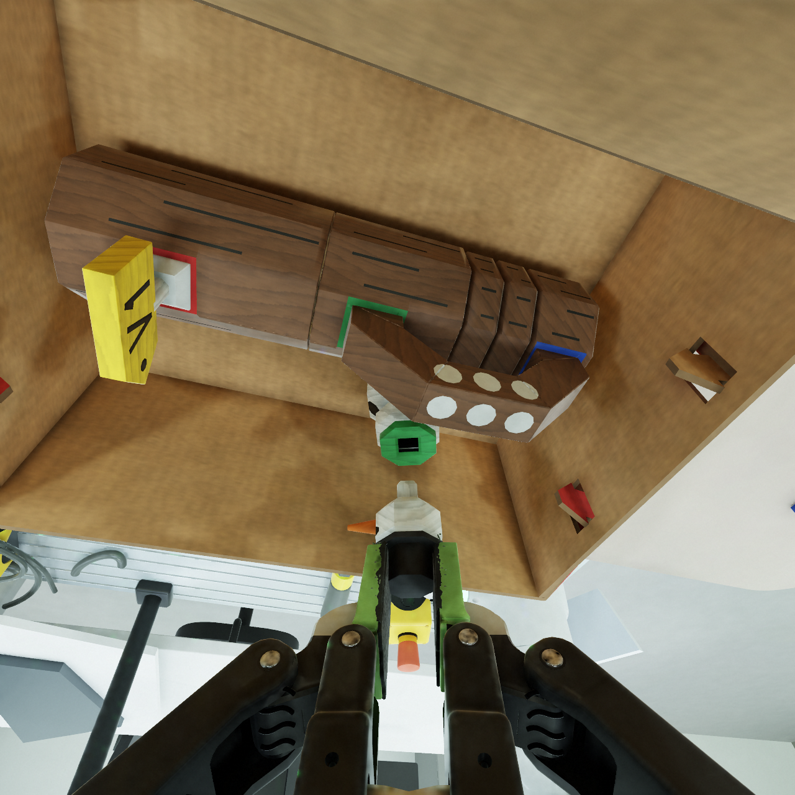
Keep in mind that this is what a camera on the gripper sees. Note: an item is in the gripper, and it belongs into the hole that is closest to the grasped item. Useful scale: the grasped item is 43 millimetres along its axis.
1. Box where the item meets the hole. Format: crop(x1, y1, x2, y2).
crop(320, 430, 460, 570)
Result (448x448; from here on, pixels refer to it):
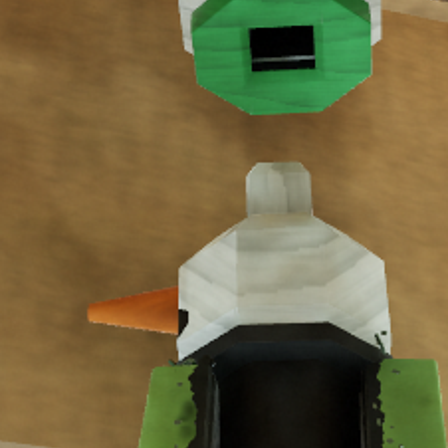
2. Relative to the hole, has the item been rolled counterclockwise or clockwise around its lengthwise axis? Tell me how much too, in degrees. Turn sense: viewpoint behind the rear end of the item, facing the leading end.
clockwise, 1°
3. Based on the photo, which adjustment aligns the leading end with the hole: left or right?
right
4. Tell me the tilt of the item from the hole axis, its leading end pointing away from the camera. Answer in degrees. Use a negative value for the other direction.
-1
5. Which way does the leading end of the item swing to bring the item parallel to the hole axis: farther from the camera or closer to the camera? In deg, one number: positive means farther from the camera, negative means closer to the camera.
1
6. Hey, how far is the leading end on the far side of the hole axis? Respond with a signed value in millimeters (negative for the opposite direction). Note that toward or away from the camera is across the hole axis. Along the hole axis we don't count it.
0
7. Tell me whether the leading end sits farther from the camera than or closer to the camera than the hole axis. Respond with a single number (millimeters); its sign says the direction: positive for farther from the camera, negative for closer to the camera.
0
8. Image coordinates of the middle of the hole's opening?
(282, 55)
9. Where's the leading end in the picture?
(278, 174)
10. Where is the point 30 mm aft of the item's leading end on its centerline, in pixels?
(285, 388)
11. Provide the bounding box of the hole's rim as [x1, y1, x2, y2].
[243, 27, 320, 82]
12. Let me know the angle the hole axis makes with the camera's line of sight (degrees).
46°
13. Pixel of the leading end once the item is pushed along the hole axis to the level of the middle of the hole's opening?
(273, 57)
